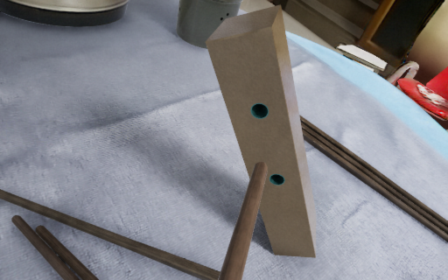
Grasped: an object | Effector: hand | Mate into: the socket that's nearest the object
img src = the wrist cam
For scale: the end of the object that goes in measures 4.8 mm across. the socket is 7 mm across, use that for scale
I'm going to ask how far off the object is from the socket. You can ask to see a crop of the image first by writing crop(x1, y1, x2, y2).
crop(160, 40, 350, 230)
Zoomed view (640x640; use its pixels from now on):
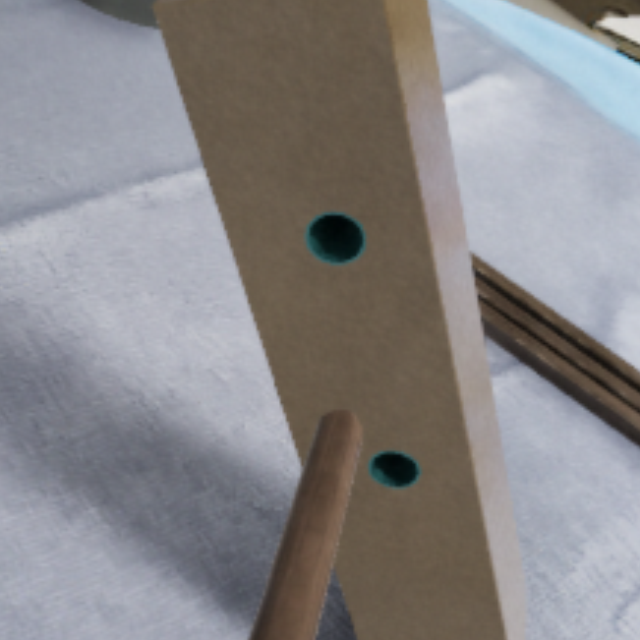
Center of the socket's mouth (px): (335, 238)
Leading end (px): (342, 421)
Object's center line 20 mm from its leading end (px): (300, 574)
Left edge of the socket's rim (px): (308, 232)
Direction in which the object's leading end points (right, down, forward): [0.28, -0.55, 0.79]
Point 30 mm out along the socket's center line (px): (290, 390)
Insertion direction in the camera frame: [0.25, -0.60, 0.76]
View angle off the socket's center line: 33°
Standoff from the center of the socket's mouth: 34.8 mm
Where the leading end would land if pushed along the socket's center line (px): (383, 236)

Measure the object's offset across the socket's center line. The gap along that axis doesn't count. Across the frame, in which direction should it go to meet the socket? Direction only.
left

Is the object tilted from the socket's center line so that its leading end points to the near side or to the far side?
Far side

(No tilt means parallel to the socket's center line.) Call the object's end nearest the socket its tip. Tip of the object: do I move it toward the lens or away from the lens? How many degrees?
Toward the lens, 3°

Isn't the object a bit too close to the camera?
Yes

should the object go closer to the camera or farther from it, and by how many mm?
farther from the camera, 2.1 mm
